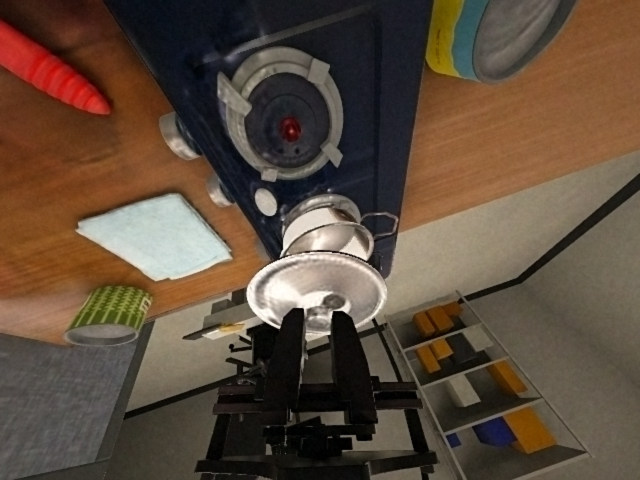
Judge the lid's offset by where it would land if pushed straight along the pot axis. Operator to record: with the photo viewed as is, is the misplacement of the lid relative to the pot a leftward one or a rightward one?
Leftward
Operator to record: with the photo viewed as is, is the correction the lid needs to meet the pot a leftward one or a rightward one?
Rightward
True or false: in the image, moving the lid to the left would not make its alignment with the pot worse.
False
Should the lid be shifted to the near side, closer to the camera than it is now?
No
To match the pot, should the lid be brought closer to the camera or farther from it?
Farther
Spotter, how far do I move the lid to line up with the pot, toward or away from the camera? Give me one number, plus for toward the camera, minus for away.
-22.1 mm
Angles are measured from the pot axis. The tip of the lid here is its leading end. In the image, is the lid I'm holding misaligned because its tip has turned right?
Yes
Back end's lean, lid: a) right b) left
b
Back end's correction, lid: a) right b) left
a
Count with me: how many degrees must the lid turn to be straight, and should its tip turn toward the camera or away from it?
10 degrees, toward the camera.
